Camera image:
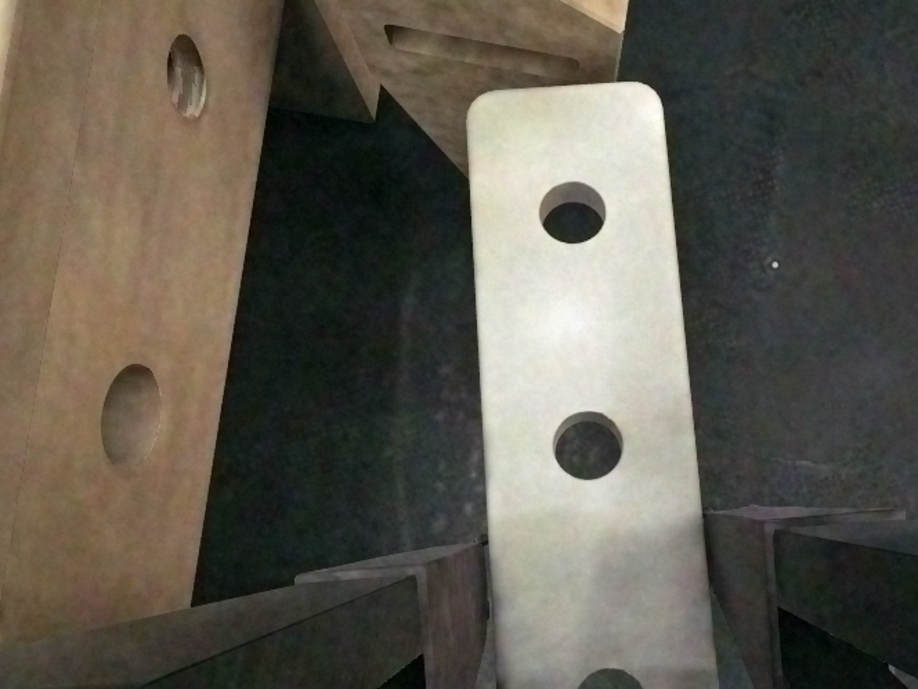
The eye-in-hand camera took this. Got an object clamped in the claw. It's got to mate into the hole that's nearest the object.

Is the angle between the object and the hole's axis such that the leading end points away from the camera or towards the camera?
away
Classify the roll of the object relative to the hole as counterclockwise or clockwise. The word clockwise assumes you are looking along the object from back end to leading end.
counterclockwise
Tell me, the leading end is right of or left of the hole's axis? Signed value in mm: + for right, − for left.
+13.6
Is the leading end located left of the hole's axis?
no
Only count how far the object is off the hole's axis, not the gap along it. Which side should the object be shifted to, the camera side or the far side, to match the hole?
The far side, 4.9 mm.
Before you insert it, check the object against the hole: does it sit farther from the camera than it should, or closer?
Closer
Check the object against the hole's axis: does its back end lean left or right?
right
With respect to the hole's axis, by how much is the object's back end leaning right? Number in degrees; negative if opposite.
+11
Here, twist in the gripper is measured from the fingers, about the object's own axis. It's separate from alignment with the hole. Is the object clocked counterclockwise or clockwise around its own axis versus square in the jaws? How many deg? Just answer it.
2° clockwise
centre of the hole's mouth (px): (483, 53)
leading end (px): (564, 94)
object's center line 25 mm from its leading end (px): (575, 242)
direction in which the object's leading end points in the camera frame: [-0.08, -0.98, 0.17]
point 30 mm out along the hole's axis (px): (454, 235)
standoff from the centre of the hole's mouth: 5.9 mm
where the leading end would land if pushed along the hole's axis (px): (570, 58)
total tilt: 15°
